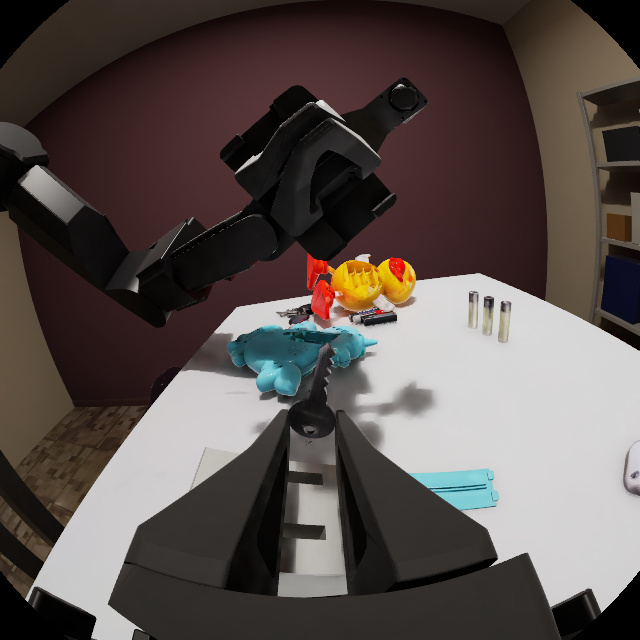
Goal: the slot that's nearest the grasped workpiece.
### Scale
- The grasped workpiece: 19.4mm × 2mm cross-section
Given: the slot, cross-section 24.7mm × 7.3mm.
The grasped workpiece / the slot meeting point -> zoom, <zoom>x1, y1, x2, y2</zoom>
<zoom>210, 330, 410, 530</zoom>
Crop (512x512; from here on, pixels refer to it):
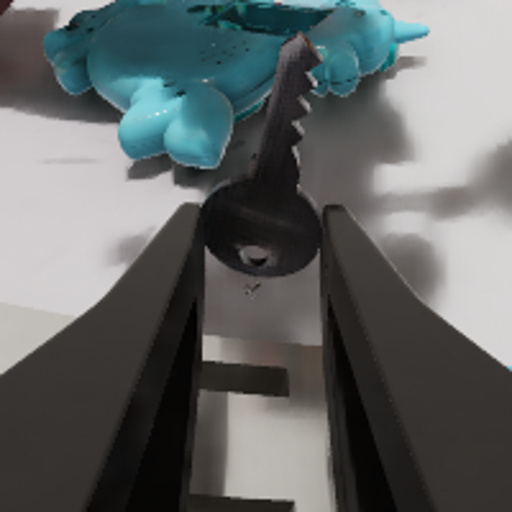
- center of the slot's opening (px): (223, 376)
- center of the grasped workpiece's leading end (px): (250, 271)
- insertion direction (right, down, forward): [-0.18, 0.92, 0.35]
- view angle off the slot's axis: 37°
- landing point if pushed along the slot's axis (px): (226, 378)
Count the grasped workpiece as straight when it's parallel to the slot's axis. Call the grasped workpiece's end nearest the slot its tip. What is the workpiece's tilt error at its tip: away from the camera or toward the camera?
The tip is off by 4° toward the camera.
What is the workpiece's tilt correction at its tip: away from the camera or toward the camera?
The tip needs 4° away from the camera.
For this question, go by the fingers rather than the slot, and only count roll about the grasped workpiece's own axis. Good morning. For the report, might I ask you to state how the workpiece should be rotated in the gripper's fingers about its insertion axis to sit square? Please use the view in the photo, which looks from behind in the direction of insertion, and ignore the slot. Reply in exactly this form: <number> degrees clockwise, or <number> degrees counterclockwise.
9 degrees counterclockwise
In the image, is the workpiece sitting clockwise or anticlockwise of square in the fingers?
clockwise
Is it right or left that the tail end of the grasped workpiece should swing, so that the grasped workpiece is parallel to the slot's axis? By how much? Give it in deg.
0°
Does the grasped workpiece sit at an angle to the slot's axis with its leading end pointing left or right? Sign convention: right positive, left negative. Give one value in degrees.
0
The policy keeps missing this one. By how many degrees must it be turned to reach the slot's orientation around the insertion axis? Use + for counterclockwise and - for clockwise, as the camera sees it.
11°
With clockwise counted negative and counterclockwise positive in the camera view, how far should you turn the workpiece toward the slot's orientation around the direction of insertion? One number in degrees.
+11°
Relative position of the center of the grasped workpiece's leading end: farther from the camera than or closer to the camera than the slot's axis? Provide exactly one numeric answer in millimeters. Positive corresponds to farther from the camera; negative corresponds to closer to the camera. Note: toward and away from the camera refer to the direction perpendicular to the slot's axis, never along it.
0
